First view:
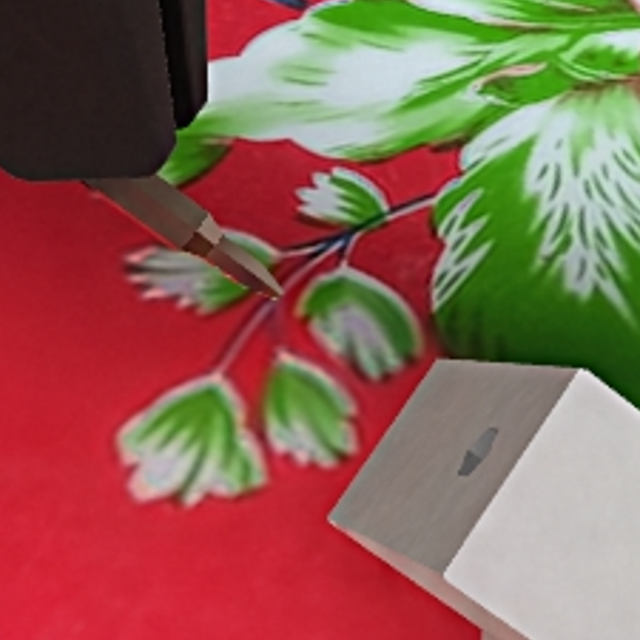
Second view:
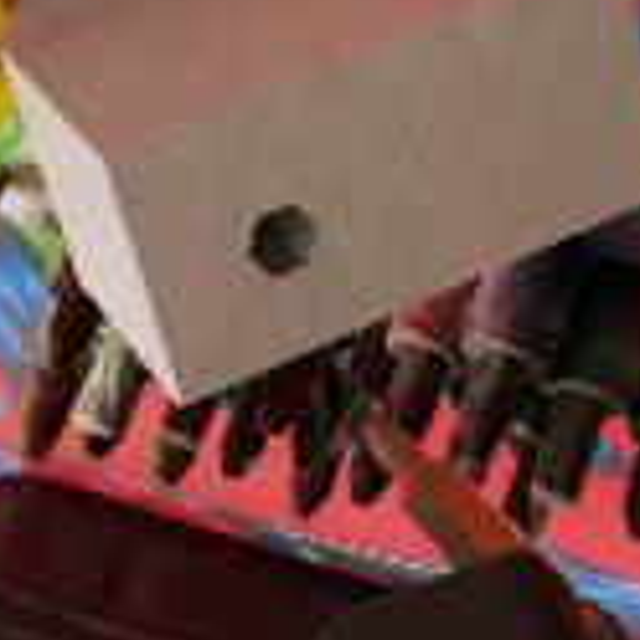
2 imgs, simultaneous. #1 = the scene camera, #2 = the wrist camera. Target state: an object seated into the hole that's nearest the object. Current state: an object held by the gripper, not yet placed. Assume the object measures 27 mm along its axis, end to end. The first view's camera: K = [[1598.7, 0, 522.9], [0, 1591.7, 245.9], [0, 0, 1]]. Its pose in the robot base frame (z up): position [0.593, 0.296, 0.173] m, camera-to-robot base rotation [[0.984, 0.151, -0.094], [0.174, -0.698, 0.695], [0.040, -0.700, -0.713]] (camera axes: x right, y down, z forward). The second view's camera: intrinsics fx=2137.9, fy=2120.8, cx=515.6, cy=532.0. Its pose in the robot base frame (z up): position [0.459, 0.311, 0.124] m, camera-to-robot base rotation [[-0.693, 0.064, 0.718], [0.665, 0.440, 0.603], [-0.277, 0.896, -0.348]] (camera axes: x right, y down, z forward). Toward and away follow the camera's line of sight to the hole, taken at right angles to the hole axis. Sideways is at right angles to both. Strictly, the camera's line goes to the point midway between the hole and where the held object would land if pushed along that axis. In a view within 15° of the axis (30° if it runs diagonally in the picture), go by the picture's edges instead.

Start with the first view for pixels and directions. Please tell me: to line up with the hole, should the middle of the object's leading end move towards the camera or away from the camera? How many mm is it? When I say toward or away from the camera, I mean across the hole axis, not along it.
Away, 4.5 mm
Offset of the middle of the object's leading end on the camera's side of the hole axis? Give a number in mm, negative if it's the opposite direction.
4.5
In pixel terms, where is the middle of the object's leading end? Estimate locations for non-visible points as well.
(280,295)
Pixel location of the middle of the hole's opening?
(478,451)
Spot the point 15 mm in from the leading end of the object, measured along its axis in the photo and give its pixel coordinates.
(132,188)
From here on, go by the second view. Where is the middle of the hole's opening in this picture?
(283,241)
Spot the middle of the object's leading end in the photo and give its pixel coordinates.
(370,423)
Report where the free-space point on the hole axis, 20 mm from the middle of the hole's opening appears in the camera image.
(408,367)
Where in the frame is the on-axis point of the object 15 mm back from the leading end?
(482,543)
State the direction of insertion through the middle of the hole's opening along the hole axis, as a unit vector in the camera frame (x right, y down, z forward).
[-0.48, -0.51, 0.72]
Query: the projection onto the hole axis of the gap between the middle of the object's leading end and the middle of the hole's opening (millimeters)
23.6 mm
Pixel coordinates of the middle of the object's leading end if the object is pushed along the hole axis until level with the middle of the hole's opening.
(226,267)
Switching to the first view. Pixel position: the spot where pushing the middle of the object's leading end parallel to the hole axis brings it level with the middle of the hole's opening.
(495,454)
